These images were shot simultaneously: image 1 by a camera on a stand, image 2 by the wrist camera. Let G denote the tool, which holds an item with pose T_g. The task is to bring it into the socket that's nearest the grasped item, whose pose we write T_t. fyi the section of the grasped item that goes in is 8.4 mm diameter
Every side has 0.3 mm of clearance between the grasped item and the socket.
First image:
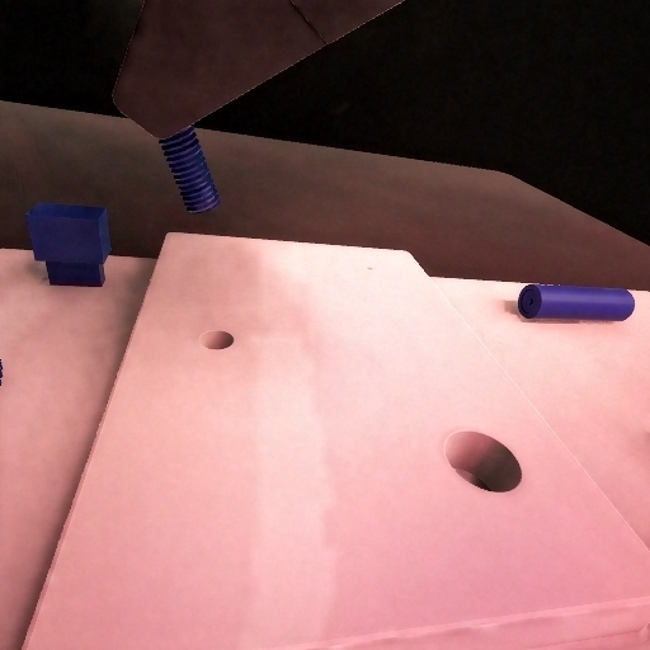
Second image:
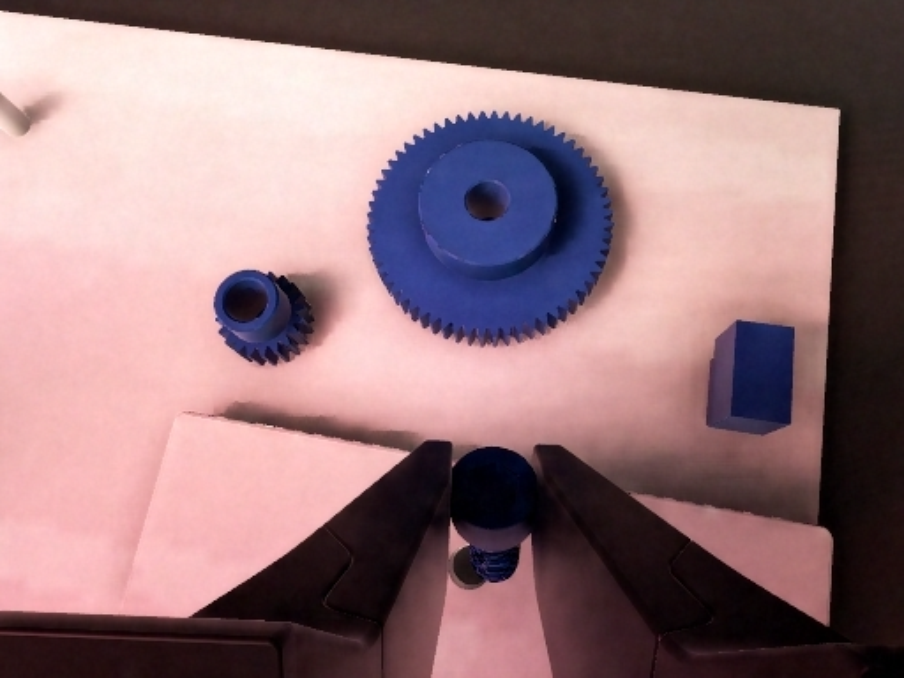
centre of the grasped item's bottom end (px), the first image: (204, 206)
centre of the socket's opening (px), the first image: (216, 339)
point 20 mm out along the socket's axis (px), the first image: (218, 273)
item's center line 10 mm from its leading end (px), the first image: (187, 165)
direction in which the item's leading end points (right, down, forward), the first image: [0.21, 0.75, 0.62]
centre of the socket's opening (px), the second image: (469, 567)
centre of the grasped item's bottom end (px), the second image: (494, 558)
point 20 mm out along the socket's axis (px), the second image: (464, 571)
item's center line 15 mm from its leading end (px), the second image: (494, 522)
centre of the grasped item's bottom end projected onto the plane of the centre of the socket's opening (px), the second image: (496, 554)
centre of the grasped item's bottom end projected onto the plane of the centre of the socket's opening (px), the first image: (203, 328)

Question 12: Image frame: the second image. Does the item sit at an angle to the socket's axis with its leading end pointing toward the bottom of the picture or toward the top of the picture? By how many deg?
down, 22.3 degrees

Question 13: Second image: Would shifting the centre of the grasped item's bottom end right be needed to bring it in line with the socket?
no

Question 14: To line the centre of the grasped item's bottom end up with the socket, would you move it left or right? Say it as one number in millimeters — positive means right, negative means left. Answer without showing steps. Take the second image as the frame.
-5.9

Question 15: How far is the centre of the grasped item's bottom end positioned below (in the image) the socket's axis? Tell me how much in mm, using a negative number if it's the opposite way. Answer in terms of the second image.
-2.7

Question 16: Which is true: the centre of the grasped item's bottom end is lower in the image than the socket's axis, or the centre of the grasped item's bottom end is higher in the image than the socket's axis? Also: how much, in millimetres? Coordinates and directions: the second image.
higher, 2.7 mm

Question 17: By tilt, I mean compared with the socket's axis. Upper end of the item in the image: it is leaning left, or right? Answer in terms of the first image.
left

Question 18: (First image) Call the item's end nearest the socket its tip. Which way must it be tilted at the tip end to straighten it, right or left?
left

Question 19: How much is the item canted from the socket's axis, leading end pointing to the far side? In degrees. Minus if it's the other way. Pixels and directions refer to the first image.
2.6
